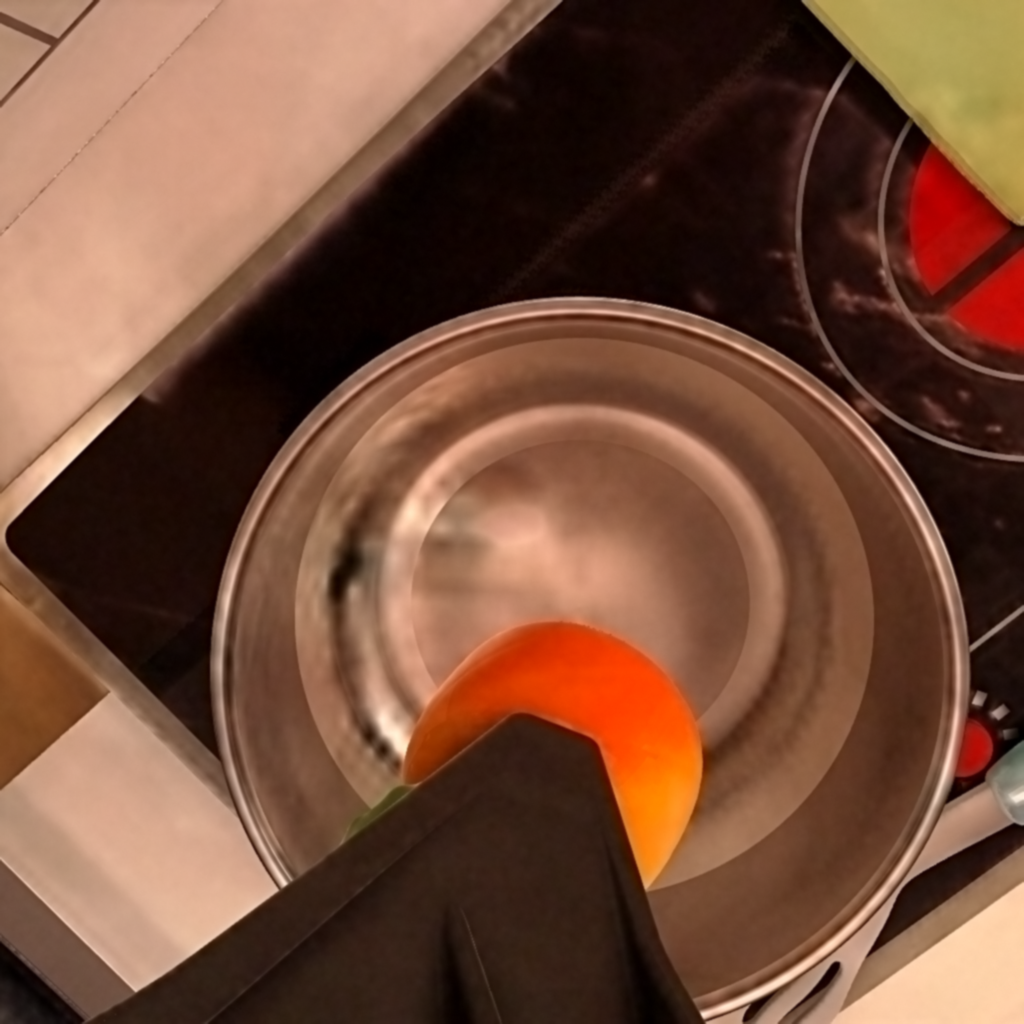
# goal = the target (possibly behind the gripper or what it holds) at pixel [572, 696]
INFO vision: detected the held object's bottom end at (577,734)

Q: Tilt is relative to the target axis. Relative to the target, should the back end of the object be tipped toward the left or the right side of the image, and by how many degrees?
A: Toward the right side, 20 degrees
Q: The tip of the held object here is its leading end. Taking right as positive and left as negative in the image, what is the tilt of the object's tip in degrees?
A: 20°
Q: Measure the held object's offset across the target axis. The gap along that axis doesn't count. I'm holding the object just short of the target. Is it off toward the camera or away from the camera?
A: It's off away from the camera.
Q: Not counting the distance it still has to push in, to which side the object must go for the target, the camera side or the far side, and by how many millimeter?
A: To the camera side, 0.8 mm.
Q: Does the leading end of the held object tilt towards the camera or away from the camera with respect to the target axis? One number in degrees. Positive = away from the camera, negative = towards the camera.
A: -8
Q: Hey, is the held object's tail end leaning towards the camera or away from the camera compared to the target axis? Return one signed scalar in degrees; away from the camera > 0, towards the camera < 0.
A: +8
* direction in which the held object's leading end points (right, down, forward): [0.39, -0.33, 0.86]
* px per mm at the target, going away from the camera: 6.1
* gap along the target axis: 12.7 mm
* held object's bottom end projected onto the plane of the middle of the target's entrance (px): (577,701)
